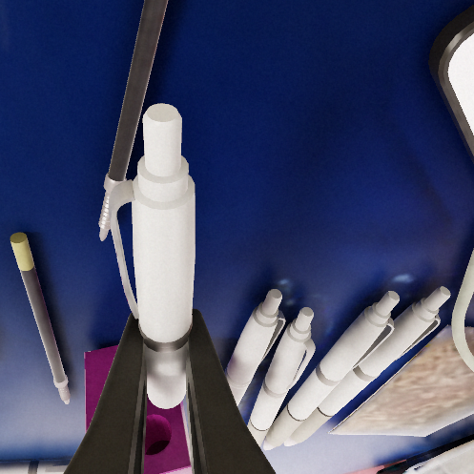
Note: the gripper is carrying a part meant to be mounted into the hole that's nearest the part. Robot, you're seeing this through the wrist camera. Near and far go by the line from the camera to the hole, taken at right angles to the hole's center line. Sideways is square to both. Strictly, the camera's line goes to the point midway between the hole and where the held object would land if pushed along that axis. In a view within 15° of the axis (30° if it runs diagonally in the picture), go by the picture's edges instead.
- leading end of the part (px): [166, 389]
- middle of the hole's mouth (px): [152, 434]
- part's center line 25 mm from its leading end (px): [165, 351]
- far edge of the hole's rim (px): [146, 416]
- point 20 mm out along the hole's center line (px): [142, 409]
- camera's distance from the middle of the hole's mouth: 16.5 cm
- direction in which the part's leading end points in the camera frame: [-0.08, 0.65, 0.76]
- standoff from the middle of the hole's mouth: 26.9 mm
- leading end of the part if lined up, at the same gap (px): [138, 399]
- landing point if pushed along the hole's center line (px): [176, 424]
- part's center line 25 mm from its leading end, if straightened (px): [154, 345]
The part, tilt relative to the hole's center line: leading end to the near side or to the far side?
far side
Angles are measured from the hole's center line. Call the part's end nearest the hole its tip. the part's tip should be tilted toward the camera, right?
yes
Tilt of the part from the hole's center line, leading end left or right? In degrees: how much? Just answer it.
4.6 deg left
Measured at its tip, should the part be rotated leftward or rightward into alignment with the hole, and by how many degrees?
Rightward, 4.6°
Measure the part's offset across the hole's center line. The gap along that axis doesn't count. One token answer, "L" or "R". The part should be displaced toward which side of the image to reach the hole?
L
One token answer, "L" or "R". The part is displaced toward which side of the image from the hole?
R
